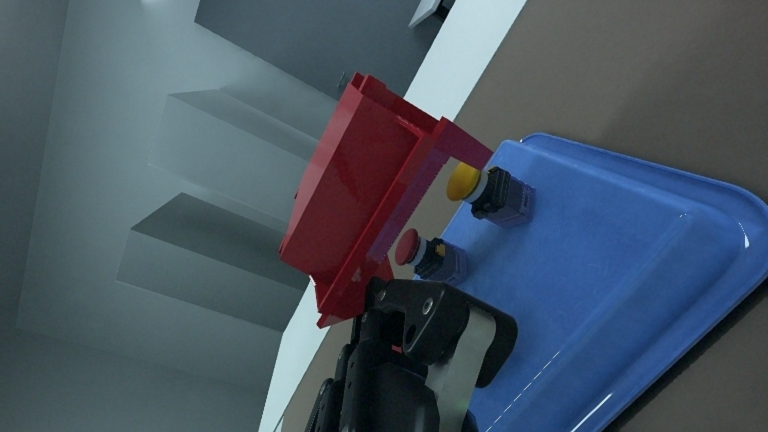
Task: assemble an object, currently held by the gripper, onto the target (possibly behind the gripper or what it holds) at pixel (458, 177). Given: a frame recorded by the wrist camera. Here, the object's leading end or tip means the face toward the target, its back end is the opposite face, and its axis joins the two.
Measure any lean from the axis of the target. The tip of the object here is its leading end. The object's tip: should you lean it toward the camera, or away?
toward
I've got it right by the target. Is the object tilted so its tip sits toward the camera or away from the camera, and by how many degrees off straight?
Tip away from the camera, 3°
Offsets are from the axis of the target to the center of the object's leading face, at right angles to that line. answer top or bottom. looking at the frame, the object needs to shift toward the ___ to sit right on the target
top
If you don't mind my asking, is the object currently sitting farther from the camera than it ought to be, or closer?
closer
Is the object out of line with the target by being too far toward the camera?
Yes
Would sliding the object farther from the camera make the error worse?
No
